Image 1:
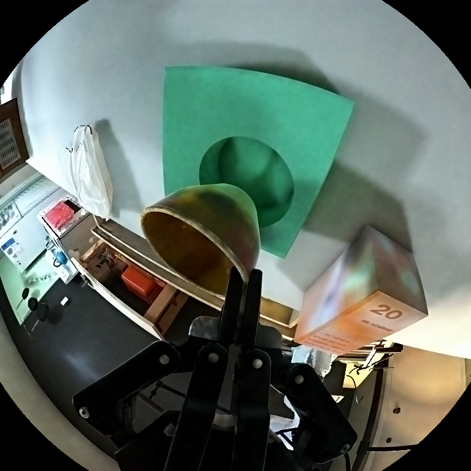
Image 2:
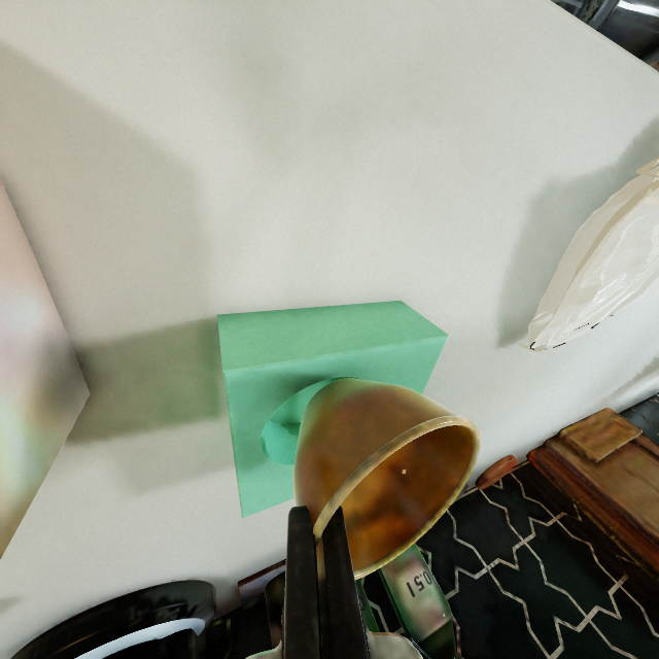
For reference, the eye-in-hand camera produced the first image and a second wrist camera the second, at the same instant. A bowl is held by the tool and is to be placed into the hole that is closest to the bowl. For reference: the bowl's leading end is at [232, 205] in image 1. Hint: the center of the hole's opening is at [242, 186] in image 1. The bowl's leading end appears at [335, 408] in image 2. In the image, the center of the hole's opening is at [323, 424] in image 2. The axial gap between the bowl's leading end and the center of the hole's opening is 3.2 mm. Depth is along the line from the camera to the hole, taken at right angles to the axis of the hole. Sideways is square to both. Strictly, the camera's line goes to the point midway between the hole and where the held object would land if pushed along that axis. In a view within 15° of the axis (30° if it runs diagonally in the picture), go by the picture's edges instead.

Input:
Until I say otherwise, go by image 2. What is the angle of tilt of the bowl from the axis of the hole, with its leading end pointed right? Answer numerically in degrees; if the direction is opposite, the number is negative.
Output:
-7

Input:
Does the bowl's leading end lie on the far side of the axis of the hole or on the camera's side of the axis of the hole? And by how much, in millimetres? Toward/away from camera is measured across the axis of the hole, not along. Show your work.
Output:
Image 2: leading end at [335, 408], hole at [323, 424]
Image 1: leading end at [232, 205], hole at [242, 186]
Let g be the gap along the axis, d the offset away from image 2's camera, and s the offset to the right in image 2
s ≈ 8.8 mm
In image 2 it looks -4.4 mm out along the axis: 0.85 g + 0.53 d - 0.02 s = -4.4
In image 1 it looks 14.4 mm out along the axis: 0.55 g - 0.55 d + 0.62 s = 14.4
Solving: g = 3.2 mm, d = -13.1 mm
Final answer: camera's side, 13.1 mm

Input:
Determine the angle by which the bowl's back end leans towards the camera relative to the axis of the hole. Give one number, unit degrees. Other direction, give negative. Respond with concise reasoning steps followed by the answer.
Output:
If it were straight, the bowl would be seen about 56° from end-on
It's seen about 51° from end-on
Its back end leans 56 - 51 = 5° towards the camera, so its leading end points away from the camera
Final answer: 5
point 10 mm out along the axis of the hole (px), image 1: [236, 193]
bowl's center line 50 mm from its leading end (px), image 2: [404, 502]
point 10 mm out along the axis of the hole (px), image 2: [331, 440]
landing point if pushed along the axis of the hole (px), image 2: [332, 403]
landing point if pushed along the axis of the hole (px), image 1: [234, 203]
